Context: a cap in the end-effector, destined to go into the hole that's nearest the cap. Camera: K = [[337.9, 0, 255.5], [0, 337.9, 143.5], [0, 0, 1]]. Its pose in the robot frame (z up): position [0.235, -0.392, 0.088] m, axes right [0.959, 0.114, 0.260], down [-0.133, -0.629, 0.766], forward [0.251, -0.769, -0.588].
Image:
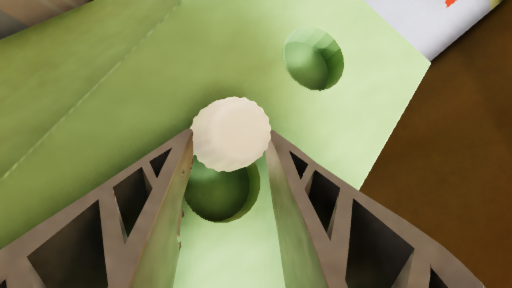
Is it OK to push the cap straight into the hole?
No. Tilt the cap's back end 6° toward the top of the picture, pivoting on its leading end. Move the cap 9.8 mm toward the bottom of the picture. Then push it straight in.

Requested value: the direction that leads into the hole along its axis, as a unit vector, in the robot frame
[-0.08, -0.87, -0.49]

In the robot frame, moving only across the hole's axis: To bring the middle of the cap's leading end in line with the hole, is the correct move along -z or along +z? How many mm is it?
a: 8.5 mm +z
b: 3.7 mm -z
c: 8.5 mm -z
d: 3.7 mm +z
a

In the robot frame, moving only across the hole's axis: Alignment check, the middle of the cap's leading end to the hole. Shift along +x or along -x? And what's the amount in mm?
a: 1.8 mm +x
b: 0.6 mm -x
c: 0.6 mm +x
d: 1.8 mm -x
d
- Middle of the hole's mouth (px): (222, 181)
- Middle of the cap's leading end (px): (224, 136)
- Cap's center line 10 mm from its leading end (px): (235, 132)
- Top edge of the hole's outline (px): (223, 142)
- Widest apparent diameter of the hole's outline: 80 px
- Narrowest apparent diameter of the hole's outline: 78 px
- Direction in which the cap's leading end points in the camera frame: [-0.31, 0.07, 0.95]
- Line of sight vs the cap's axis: 14°
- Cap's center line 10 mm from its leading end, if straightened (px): (235, 126)
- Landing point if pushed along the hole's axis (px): (223, 137)
